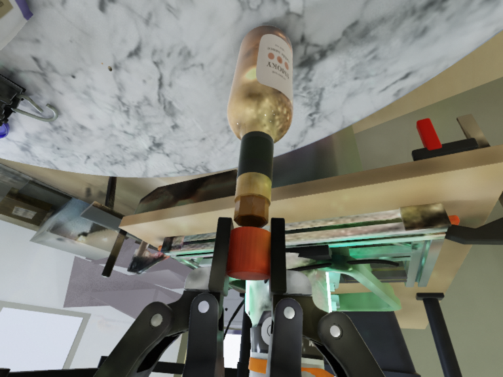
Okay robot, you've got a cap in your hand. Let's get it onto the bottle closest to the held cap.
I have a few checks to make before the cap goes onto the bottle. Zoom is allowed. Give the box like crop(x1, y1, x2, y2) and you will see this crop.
crop(200, 180, 300, 280)
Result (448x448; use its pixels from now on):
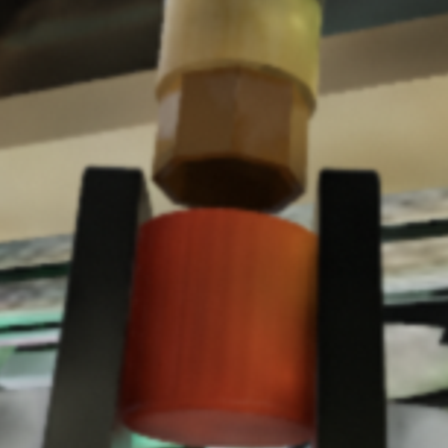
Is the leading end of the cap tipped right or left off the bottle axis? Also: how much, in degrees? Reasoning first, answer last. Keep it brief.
Leading end at (231, 245)
20 mm back along its center line: (218, 417)
If it were straight, that would be at (217, 416)
The difference has a component of 0.9 px right
At about 9.07 px/mm, that's 0.9 / 9.07 = 0.1 mm
Its tail end leans asin(0.1 / 20) = 0° that way
Answer: 0°
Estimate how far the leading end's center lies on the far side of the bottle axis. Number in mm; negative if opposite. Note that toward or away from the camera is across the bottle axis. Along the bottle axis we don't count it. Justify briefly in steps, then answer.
Leading end at (231, 245), bottle at (229, 186)
Gap along the axis ≈ 6.7 mm
Pushed straight on, it lands at (235, 194)
Its miss has a component of 7.5 px away from the camera
Scale that way ≈ 3.48 px/mm
Offset = 7.5 / 3.48 = 2.2 mm
Answer: +2.2
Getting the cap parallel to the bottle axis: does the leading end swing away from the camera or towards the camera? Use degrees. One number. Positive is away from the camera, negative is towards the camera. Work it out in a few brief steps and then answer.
Leading end at (231, 245)
20 mm back along its center line: (218, 417)
If it were straight, that would be at (217, 416)
The difference has a component of 1.0 px away from the camera
At about 2.27 px/mm, that's 1.0 / 2.27 = 0.4 mm
Its tail end leans asin(0.4 / 20) = 1° that way, so its leading end points towards the camera
Answer: +1
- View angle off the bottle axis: 65°
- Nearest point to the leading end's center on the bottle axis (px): (225, 237)
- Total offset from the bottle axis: 2.3 mm
